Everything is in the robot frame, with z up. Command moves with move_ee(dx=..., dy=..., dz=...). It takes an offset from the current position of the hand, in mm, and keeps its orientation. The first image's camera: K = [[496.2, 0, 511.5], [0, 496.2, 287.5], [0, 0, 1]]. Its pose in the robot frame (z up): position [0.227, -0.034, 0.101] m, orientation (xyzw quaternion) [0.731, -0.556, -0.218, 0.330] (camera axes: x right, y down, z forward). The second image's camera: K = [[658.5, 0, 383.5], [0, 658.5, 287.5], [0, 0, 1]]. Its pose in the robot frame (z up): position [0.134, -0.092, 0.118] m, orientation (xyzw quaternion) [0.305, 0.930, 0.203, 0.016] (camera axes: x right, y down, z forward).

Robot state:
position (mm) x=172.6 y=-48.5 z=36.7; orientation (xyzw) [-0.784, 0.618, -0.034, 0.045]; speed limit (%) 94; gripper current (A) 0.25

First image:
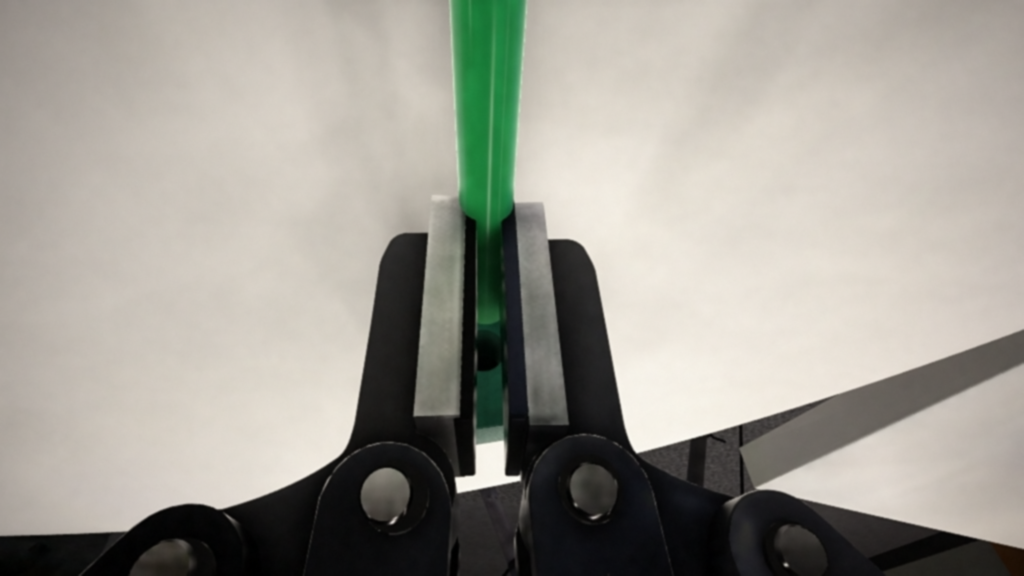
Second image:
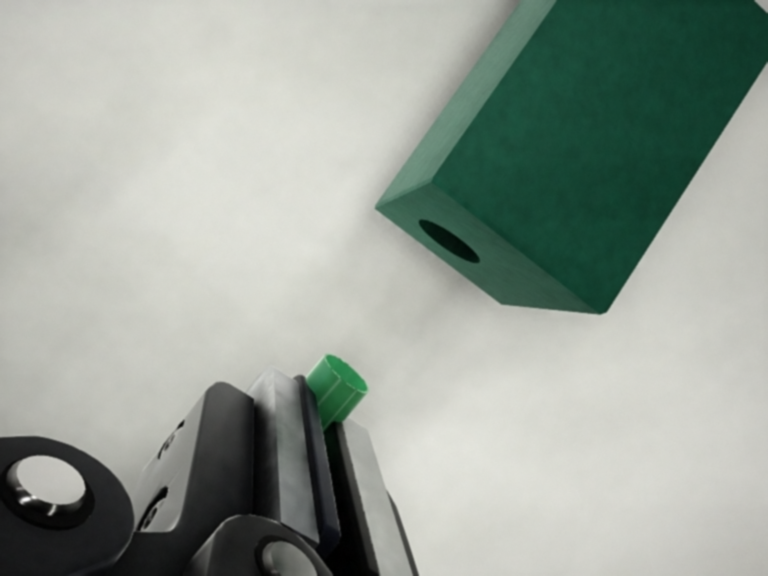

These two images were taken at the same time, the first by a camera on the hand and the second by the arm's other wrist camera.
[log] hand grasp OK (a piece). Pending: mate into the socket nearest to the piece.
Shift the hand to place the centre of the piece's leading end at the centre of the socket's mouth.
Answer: move_ee(dx=-21.6, dy=-4.9, dz=-6.2)
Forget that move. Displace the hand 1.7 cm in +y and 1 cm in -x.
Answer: move_ee(dx=-10.0, dy=17.0, dz=0.0)
